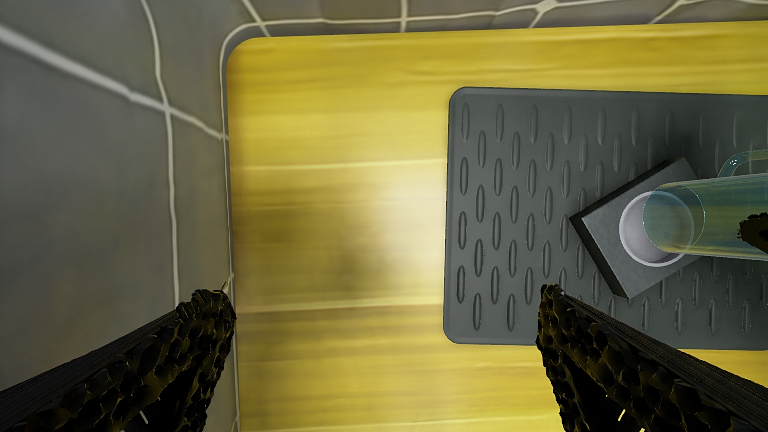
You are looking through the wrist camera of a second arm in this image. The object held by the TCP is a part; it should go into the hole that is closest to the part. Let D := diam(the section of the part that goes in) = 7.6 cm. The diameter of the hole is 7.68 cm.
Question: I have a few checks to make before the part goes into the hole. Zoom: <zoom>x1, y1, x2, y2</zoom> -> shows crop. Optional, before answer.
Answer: <zoom>548, 120, 768, 340</zoom>
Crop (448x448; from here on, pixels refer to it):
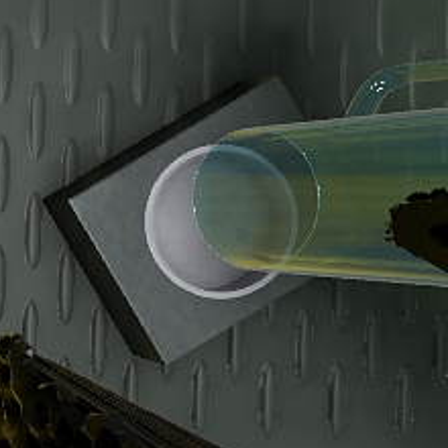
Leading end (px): (256, 199)
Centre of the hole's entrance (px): (221, 221)
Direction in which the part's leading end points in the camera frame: [-0.11, 0.01, 0.99]
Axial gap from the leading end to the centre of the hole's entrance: 7.4 mm
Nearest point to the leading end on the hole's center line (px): (233, 222)
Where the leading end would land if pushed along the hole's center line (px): (244, 198)
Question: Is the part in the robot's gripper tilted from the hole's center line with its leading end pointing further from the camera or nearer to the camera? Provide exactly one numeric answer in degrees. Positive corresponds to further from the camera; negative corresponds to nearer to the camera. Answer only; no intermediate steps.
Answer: -6
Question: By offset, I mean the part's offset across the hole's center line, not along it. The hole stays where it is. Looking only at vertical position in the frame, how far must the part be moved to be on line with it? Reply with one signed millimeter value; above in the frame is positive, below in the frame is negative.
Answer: -12.6 mm
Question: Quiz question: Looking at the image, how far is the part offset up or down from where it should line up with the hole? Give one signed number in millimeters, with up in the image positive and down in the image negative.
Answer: +12.6 mm
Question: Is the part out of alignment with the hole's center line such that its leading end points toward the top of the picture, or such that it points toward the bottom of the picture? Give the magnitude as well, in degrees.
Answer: 1° down
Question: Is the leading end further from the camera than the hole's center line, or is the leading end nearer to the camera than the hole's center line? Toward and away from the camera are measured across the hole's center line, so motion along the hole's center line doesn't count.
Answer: Further
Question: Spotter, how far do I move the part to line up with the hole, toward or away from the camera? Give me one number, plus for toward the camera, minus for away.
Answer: +11.9 mm
